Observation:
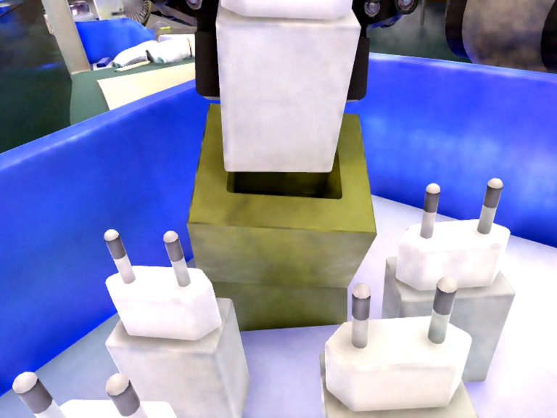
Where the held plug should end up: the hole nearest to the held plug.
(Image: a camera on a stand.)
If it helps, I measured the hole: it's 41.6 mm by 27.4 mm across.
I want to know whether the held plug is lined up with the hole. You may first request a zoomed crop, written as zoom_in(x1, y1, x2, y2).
zoom_in(70, 0, 380, 310)
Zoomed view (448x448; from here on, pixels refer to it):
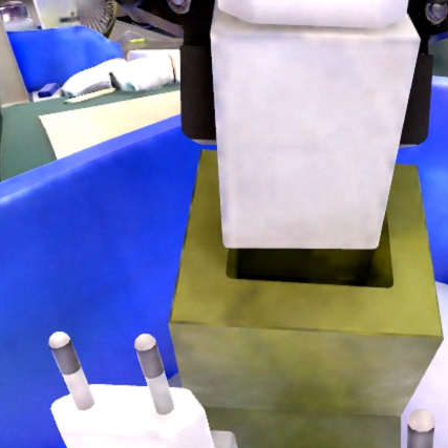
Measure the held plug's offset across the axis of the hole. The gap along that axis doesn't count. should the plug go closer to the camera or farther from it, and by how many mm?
closer to the camera, 0.6 mm
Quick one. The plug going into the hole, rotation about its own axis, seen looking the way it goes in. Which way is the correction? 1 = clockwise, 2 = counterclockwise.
1
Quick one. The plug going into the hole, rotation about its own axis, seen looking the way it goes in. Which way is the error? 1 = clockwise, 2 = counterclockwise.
2
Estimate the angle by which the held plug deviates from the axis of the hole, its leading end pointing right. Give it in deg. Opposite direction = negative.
+1.8
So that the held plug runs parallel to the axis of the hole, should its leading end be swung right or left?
Left
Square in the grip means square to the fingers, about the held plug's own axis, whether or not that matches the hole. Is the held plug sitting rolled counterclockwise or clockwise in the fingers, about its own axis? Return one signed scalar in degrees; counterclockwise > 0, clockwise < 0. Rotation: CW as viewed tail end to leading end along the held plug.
+0.2
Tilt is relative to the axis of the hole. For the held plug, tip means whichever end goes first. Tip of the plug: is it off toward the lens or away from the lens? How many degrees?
Toward the lens, 8.5°
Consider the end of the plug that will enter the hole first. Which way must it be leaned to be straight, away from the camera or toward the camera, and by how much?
Away from the camera, 8.5°
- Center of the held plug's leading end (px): (299, 220)
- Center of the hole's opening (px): (310, 241)
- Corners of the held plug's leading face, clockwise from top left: (226, 192), (365, 194), (378, 250), (222, 249)
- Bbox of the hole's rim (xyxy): [224, 198, 394, 288]
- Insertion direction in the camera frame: [-0.08, 0.57, 0.82]
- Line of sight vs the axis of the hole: 41.7°
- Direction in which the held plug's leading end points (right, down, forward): [-0.06, 0.69, 0.72]
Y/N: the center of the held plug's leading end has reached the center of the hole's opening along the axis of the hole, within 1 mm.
No
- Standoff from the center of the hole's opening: 6.5 mm
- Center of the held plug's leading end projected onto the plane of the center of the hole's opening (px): (297, 237)
